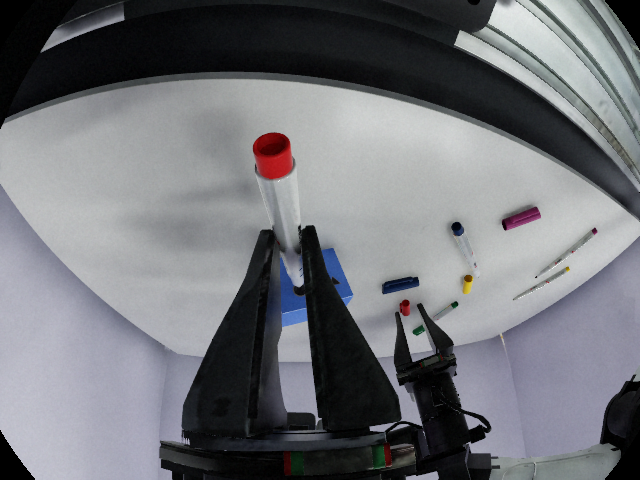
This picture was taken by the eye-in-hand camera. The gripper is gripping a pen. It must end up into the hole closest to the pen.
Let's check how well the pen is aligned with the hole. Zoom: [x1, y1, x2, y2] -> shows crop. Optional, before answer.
[250, 220, 350, 320]
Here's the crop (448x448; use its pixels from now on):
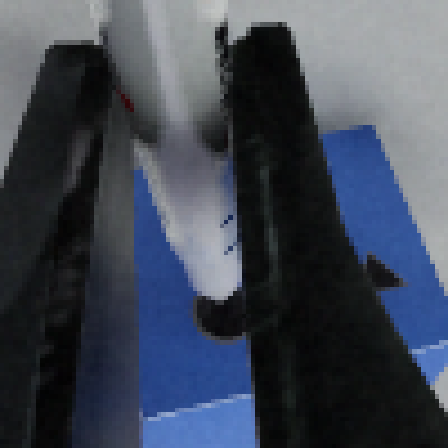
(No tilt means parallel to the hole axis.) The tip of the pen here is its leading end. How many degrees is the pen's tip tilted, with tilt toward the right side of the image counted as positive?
6°
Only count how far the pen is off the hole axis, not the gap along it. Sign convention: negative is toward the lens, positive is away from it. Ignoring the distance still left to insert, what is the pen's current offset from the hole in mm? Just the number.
1.3
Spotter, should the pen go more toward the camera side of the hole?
Yes
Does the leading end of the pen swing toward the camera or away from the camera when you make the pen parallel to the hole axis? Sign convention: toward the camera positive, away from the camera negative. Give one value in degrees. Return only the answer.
14
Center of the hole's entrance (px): (224, 312)
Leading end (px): (221, 297)
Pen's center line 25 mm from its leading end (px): (211, 254)
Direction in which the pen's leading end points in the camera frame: [-0.02, 0.41, 0.91]
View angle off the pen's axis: 14°
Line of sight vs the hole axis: 26°
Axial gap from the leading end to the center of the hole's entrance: 2.6 mm
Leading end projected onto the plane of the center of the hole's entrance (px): (219, 304)
